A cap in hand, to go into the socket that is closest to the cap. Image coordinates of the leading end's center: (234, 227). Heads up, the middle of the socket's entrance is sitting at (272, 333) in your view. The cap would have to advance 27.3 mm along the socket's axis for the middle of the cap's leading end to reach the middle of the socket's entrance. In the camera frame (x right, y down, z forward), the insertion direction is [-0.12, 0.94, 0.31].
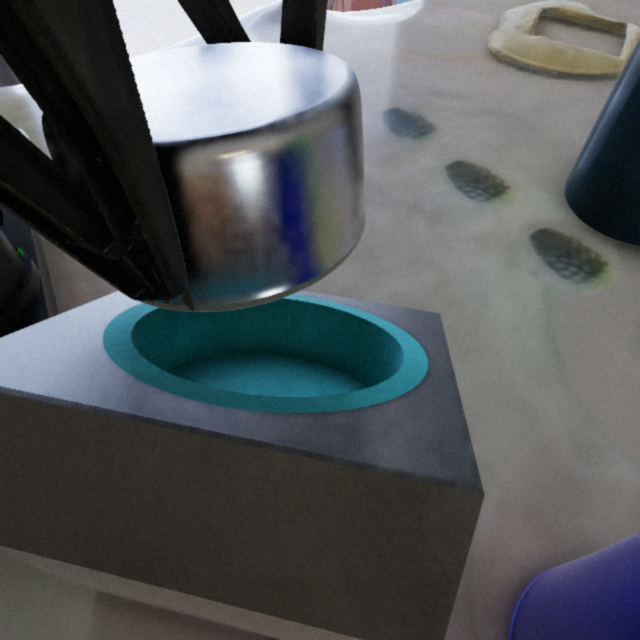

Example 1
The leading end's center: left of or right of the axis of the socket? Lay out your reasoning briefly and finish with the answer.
Leading end at (234, 227), socket at (272, 333)
Gap along the axis ≈ 27.3 mm
Pushed straight in, it lands at (227, 322)
Its miss has a component of 45.5 px left
Scale that way ≈ 3.57 px/mm
Offset = 45.5 / 3.57 = 12.7 mm
=> Left
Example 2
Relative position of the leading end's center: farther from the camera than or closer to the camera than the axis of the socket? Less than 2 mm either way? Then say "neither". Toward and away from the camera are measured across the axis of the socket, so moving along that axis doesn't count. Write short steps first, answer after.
Leading end at (234, 227), socket at (272, 333)
Gap along the axis ≈ 27.3 mm
Pushed straight in, it lands at (227, 322)
Its miss has a component of 7.5 px farther from the camera
Scale that way ≈ 1.21 px/mm
Offset = 7.5 / 1.21 = 6.2 mm
=> Farther
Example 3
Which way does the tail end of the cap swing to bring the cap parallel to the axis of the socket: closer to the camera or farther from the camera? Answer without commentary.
Farther
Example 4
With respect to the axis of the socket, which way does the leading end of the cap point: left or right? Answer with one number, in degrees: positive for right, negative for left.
12
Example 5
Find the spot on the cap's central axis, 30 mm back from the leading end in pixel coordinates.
(209, 112)
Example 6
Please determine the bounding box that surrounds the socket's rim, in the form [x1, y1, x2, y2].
[131, 295, 404, 396]
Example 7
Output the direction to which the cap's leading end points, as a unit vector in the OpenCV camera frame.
[0.06, 0.72, 0.69]
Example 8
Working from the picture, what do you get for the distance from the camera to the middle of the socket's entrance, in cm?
13.1 cm
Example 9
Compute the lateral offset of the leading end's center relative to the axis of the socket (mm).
14.2 mm
